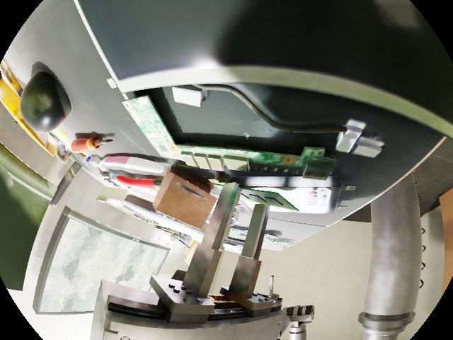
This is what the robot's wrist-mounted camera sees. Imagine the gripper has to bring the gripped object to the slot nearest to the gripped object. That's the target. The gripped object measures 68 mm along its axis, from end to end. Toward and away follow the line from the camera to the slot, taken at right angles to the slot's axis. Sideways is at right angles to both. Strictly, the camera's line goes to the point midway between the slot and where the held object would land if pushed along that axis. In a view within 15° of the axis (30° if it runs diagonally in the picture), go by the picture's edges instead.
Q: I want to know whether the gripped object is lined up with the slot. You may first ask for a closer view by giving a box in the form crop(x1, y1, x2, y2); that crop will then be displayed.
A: crop(170, 80, 370, 280)
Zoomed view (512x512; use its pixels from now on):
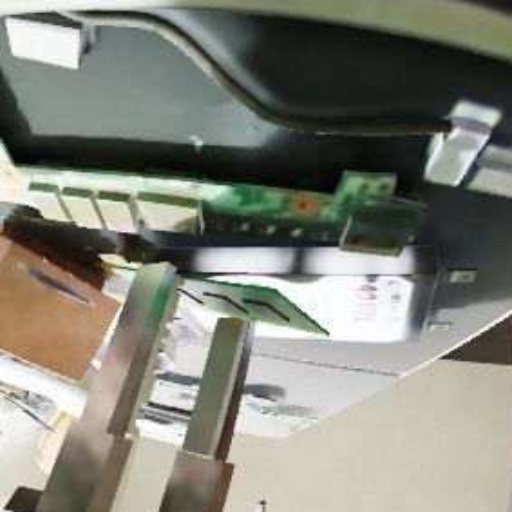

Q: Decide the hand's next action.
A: Swing the gripped object's back end 5 deg toward the bottom of the picture, pivoting on its leading end. Shift the gripped object 12 mm toward the bottom of the picture and 16 mm toward the viewer. Then guide it straight in.

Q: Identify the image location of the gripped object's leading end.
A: (138, 284)

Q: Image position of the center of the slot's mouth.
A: (58, 285)

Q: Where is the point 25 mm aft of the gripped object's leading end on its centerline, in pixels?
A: (186, 293)

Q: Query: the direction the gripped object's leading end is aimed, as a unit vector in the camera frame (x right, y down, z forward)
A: [-0.60, -0.02, 0.80]

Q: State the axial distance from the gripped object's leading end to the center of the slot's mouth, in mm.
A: 27 mm

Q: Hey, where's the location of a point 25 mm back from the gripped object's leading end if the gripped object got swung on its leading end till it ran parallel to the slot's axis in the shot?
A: (182, 300)

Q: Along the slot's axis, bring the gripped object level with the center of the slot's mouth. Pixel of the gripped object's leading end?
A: (102, 271)
